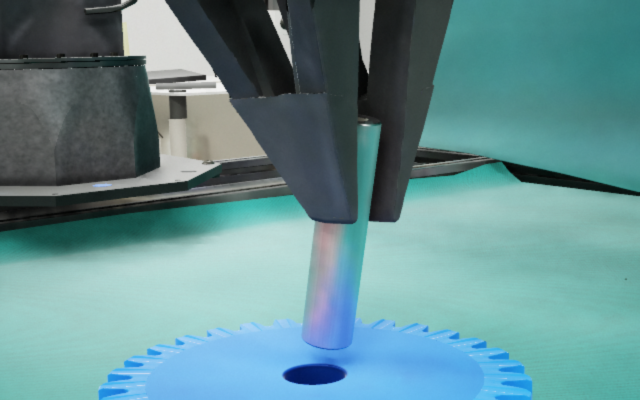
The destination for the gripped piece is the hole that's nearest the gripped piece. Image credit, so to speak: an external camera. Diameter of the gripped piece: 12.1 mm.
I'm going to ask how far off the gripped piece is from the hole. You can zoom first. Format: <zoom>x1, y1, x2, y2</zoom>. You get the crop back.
<zoom>210, 140, 470, 400</zoom>
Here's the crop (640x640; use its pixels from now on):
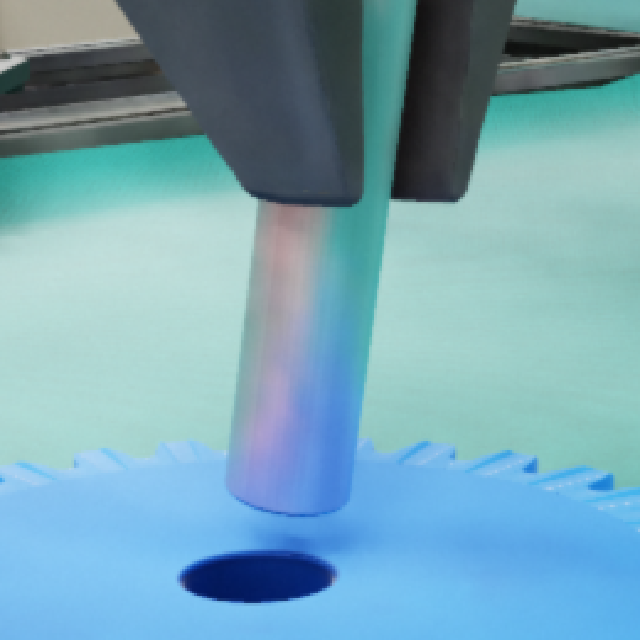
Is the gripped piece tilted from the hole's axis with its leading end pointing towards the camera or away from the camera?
Away
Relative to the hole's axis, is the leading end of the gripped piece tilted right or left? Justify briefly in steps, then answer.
Leading end at [286, 491]
20 mm back along its center line: [311, 294]
If it were straight, that would be at [281, 287]
The difference has a component of 29.6 px right
At about 10.64 px/mm, that's 29.6 / 10.64 = 2.8 mm
Its top leans asin(2.8 / 20) = 8° that way, so its leading end points left
Final answer: Left
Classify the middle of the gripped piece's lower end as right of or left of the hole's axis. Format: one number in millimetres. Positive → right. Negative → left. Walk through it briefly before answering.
Leading end at [286, 491], hole at [258, 575]
Gap along the axis ≈ 5.7 mm
Pushed straight in, it lands at [288, 548]
Its miss has a component of 30.9 px right
Scale that way ≈ 10.58 px/mm
Offset = 30.9 / 10.58 = 2.9 mm
Final answer: 2.9
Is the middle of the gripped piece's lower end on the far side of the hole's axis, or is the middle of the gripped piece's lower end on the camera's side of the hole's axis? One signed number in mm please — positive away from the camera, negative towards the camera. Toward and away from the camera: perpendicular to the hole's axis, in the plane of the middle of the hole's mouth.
7.5
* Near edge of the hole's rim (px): [258, 600]
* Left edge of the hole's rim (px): [182, 577]
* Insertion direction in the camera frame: [0.03, 0.99, 0.16]
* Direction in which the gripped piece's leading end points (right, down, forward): [-0.12, 0.96, 0.26]
